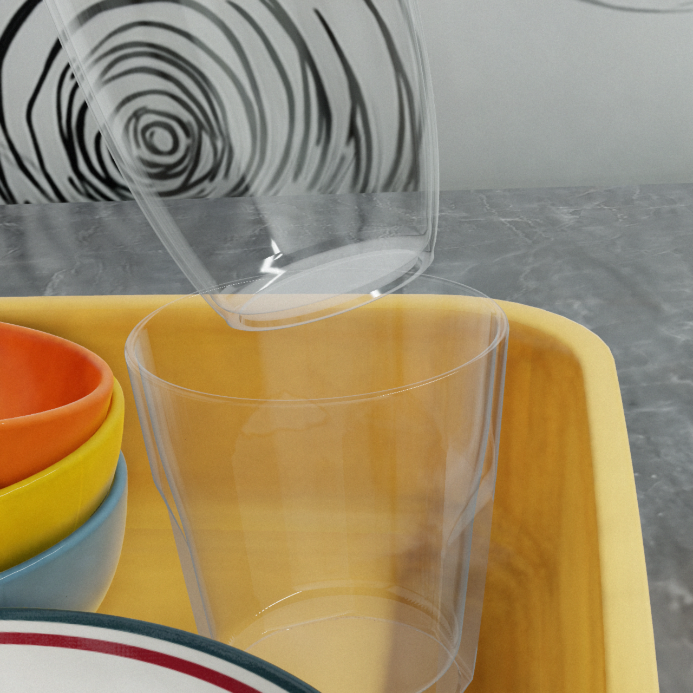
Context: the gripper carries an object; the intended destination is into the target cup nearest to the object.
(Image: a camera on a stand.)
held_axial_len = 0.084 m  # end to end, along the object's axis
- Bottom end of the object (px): (330, 289)
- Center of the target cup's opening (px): (316, 327)
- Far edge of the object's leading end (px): (330, 264)
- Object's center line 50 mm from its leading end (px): (256, 65)
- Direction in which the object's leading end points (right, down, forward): [0.30, 0.91, 0.27]
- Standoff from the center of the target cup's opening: 8.6 mm
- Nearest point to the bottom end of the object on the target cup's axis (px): (313, 290)
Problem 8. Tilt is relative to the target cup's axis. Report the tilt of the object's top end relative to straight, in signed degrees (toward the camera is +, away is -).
-5°
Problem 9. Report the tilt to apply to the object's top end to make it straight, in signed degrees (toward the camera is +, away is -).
+5°
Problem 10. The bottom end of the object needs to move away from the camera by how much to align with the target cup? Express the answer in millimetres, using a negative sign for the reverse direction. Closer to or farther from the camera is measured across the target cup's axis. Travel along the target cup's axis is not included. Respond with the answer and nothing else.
0.1
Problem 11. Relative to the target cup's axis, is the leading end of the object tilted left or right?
Right
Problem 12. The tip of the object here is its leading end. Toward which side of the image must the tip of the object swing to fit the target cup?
Left
